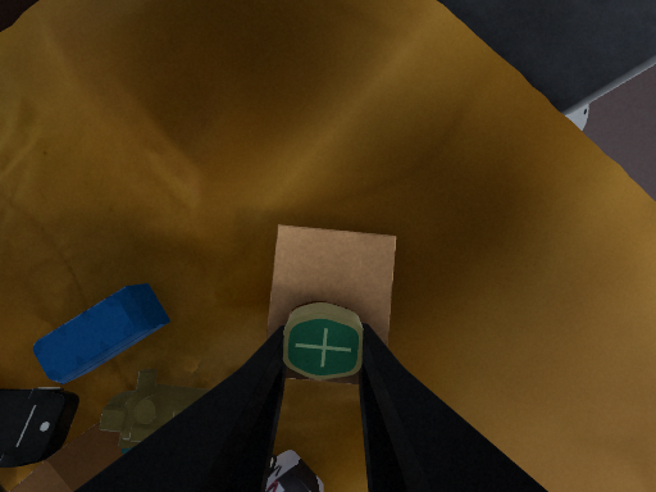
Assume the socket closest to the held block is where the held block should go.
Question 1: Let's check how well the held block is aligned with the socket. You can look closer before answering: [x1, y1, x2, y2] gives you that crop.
[270, 270, 410, 410]
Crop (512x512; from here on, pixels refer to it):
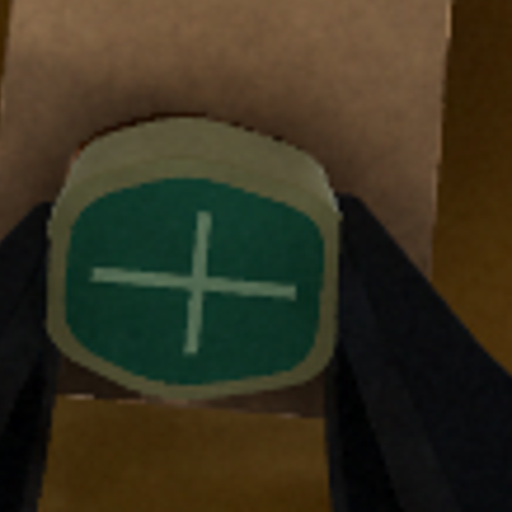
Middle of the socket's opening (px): (190, 219)
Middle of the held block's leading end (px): (195, 224)
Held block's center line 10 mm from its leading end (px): (194, 258)
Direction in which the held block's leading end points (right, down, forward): [-0.01, -0.03, 1.00]
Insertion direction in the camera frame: [-0.01, 0.05, 1.00]
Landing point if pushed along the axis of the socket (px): (195, 214)
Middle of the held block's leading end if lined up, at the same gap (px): (189, 230)
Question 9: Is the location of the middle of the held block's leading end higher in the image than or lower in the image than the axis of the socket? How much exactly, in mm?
0.6 mm higher
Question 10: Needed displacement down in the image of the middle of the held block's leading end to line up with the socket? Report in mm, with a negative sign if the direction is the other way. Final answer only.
0.6
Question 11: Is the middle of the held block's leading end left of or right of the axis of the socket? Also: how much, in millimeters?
0.6 mm right
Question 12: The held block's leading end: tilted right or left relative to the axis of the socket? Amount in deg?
0 deg
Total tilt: 5 deg
